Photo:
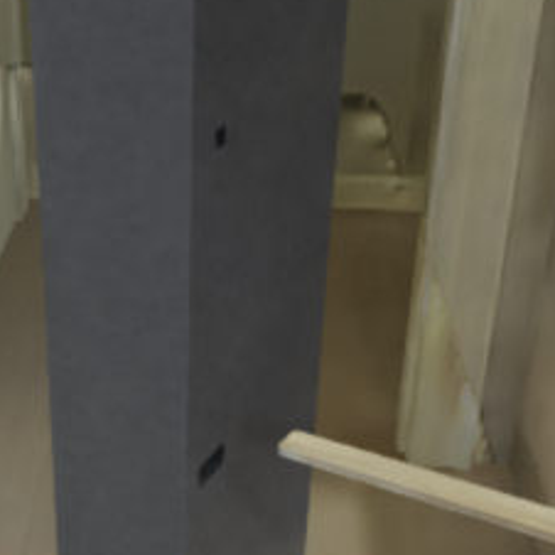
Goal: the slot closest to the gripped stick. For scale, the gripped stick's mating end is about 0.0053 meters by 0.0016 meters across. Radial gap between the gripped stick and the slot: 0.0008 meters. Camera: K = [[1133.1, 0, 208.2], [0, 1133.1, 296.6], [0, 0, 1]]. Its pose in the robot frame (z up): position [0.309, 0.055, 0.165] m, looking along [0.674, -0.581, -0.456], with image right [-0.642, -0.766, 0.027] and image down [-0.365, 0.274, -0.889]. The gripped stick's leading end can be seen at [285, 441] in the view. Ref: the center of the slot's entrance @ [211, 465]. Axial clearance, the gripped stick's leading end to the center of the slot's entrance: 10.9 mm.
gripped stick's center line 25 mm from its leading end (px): [492, 511]
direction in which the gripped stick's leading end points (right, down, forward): [-0.87, -0.25, 0.41]
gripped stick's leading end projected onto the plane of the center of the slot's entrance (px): [204, 415]
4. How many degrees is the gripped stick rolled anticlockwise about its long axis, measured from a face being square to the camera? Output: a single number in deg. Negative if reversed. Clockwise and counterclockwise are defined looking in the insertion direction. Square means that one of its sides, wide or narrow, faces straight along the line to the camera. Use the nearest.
31
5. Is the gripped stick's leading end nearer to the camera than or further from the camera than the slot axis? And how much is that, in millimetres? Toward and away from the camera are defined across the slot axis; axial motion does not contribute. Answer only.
nearer, 7 mm
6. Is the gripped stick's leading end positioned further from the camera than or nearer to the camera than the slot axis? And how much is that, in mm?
nearer, 7 mm
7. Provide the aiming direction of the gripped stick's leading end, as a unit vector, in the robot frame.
[0.93, 0.36, 0.01]
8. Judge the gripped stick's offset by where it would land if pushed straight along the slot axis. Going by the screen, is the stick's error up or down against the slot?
The error is up on the screen.
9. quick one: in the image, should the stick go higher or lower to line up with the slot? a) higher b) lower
b
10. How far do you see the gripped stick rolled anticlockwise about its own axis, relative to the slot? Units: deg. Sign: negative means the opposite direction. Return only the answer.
-7
